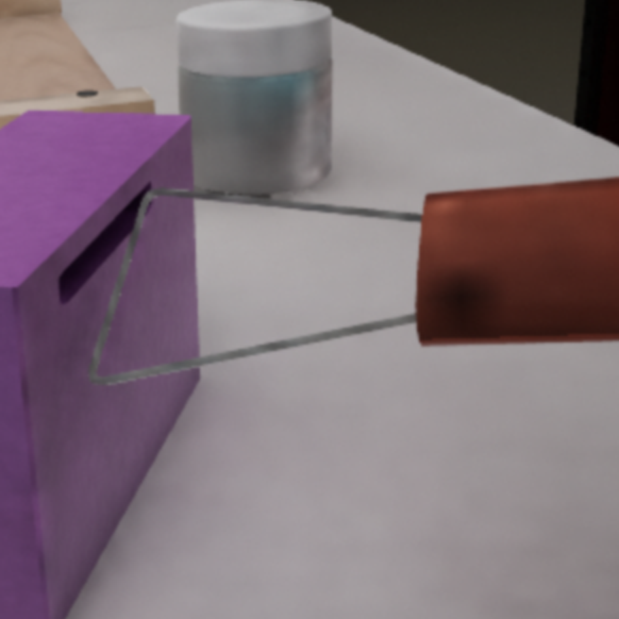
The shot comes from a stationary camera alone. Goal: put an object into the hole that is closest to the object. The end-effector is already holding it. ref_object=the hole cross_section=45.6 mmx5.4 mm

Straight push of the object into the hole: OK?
Not yet. Tilt the object's back end 7.4° down in the image and 5.6° away from the camera, pivoting on its leading end. Twist it 25.7° clockwise, as seen from its back end. Shift the object 6.7 mm up in the image and 2.3 mm away from the camera. Then guide it straight in.
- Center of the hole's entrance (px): [110, 238]
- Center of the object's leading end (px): [116, 280]
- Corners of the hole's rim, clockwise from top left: [151, 179], [152, 207], [60, 310], [57, 277]
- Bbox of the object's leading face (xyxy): [84, 191, 145, 383]
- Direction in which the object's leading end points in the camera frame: [-0.90, 0.07, 0.42]
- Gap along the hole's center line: 2.4 mm
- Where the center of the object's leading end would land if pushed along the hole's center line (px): [102, 279]
